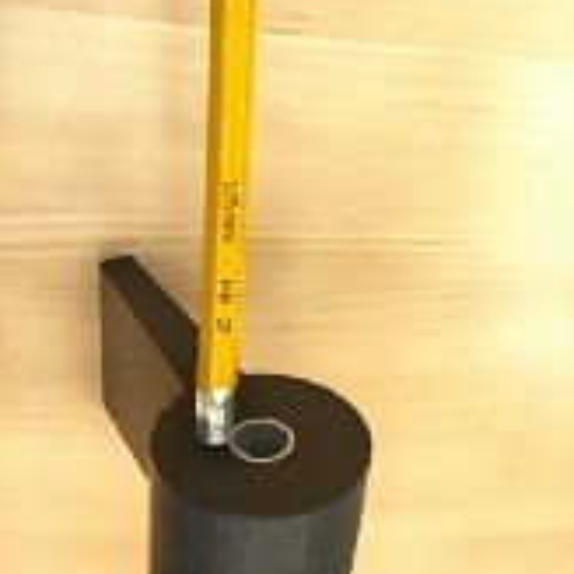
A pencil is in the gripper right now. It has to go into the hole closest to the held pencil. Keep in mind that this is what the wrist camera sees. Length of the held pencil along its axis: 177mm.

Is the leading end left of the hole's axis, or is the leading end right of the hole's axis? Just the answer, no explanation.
left

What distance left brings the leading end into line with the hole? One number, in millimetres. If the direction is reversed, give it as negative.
-9.7

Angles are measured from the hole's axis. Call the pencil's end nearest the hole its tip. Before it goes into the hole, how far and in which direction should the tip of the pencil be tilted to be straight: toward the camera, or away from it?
2.4° away from the camera
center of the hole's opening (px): [261, 439]
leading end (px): [214, 432]
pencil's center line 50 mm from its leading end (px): [226, 220]
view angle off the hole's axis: 47.9 degrees
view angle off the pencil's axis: 50.6 degrees
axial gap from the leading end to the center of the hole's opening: 1.8 mm
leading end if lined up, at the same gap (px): [262, 433]
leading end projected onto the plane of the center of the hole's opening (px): [213, 439]
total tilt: 2.5 degrees
